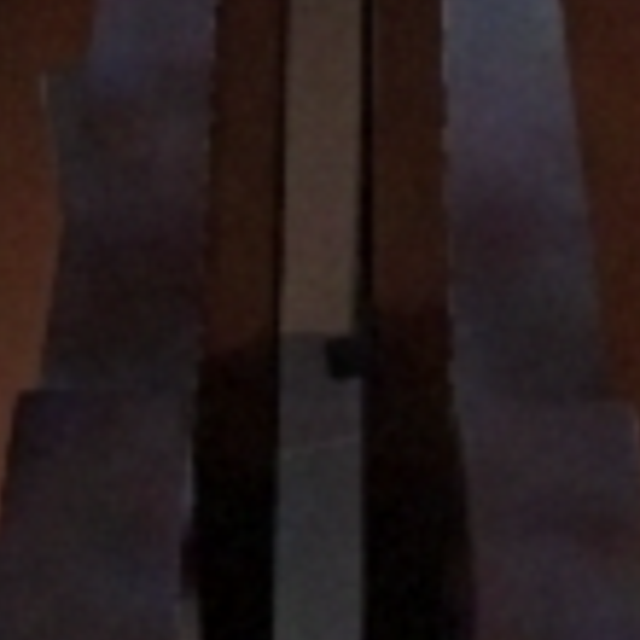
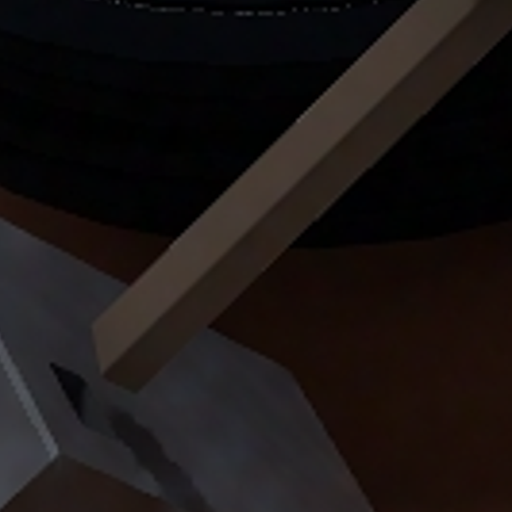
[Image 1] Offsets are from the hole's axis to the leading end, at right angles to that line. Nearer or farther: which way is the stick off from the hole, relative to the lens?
Farther

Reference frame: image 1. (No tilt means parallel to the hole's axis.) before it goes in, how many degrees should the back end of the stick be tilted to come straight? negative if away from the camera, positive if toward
-9°

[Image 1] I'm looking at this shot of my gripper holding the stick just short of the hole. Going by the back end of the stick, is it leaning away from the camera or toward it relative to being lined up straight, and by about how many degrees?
Toward the camera, 9°

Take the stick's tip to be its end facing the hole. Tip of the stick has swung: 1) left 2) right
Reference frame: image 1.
1

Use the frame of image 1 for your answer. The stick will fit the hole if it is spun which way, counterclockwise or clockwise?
counterclockwise

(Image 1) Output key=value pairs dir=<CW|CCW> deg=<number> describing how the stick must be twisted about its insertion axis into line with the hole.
dir=CCW deg=13

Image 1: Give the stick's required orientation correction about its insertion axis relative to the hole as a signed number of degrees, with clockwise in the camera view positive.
-13°

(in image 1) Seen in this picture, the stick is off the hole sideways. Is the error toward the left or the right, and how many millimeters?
Toward the left, 2.9 mm
